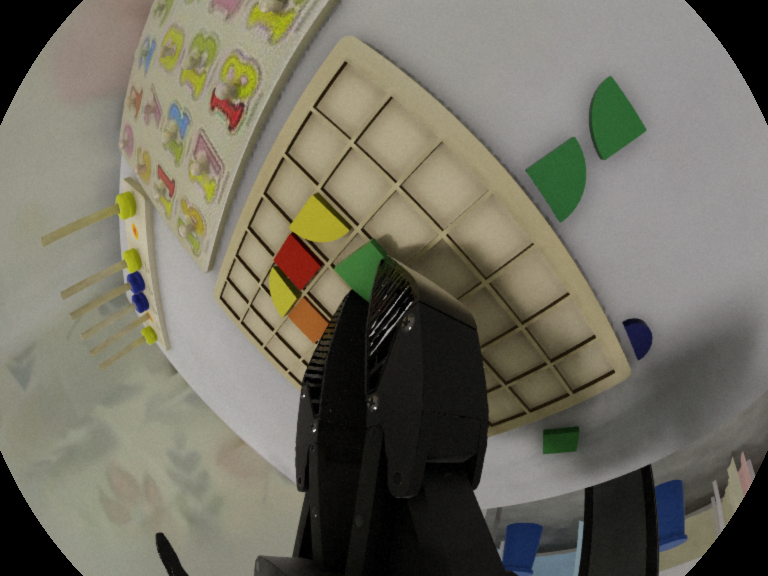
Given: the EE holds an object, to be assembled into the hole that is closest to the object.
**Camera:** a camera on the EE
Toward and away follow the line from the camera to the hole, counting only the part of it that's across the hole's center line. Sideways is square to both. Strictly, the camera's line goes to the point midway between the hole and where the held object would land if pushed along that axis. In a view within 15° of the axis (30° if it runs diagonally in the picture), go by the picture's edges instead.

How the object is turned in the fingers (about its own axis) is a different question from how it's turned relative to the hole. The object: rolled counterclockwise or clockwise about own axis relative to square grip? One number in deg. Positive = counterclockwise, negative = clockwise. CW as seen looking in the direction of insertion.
-10
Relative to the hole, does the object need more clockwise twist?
No.
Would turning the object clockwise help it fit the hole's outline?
No.
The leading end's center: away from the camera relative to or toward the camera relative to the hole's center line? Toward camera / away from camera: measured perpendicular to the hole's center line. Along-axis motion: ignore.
Toward
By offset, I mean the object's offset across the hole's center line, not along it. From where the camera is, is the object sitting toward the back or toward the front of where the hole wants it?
front
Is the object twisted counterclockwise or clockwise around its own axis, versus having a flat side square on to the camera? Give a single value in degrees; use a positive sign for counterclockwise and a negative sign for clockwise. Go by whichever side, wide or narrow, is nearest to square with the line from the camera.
-25
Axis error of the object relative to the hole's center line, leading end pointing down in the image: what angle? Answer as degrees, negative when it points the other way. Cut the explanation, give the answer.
-11
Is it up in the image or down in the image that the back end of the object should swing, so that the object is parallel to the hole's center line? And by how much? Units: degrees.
Up, 11 degrees
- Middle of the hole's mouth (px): (361, 268)
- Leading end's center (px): (372, 271)
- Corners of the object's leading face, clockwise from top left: (336, 264), (373, 237), (409, 278), (370, 299)
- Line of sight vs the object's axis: 38 degrees
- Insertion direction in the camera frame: [0.39, -0.45, 0.80]
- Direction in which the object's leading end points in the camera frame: [0.25, -0.59, 0.77]
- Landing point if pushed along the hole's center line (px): (376, 266)
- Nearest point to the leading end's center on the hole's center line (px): (356, 272)
